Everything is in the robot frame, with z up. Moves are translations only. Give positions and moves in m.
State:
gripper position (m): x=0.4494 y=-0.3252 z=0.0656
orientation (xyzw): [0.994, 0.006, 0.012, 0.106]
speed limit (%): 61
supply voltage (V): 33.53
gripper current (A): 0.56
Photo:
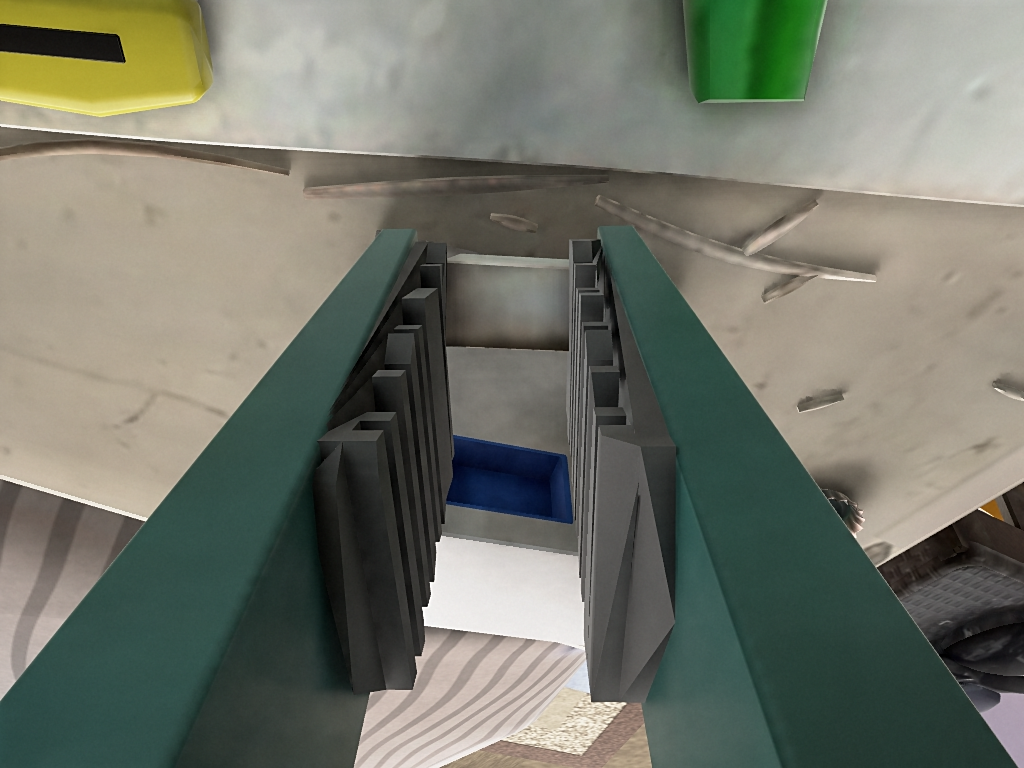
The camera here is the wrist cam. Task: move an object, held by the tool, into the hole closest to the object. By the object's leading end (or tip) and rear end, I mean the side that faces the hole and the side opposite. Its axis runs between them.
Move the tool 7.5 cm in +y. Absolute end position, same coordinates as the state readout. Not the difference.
x=0.4494 y=-0.2502 z=0.0656
